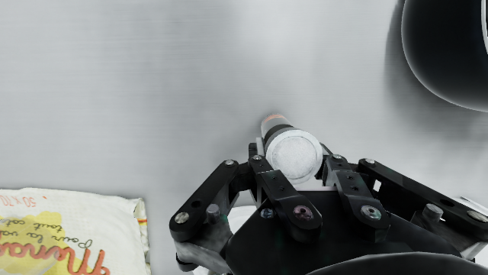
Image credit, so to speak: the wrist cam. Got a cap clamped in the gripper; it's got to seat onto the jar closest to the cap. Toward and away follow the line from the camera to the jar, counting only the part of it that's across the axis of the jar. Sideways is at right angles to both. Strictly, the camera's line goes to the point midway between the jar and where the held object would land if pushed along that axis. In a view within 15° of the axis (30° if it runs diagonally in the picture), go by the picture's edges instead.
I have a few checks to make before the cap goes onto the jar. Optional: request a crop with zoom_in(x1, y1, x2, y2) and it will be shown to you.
zoom_in(230, 80, 340, 190)
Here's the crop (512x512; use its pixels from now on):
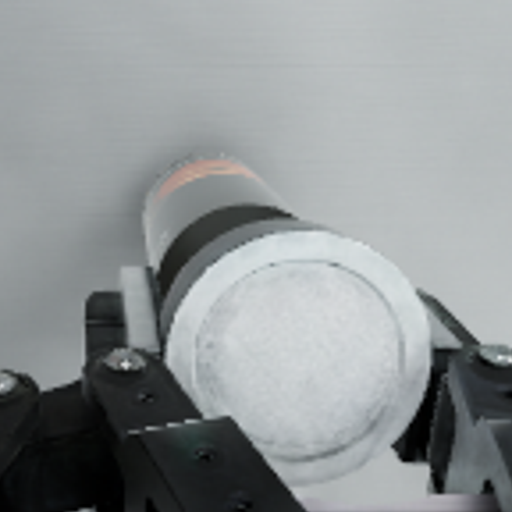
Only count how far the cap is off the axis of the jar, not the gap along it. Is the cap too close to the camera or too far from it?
Too close
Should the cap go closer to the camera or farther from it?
Farther
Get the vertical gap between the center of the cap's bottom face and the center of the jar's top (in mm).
49.7 mm
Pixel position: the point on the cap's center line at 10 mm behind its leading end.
(294, 357)
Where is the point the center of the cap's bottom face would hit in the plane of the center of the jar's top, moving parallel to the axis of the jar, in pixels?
(237, 263)
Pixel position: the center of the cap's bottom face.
(278, 339)
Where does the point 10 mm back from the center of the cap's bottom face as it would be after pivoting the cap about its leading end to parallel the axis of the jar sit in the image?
(290, 361)
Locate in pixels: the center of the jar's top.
(244, 292)
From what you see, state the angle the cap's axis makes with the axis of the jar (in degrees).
5°
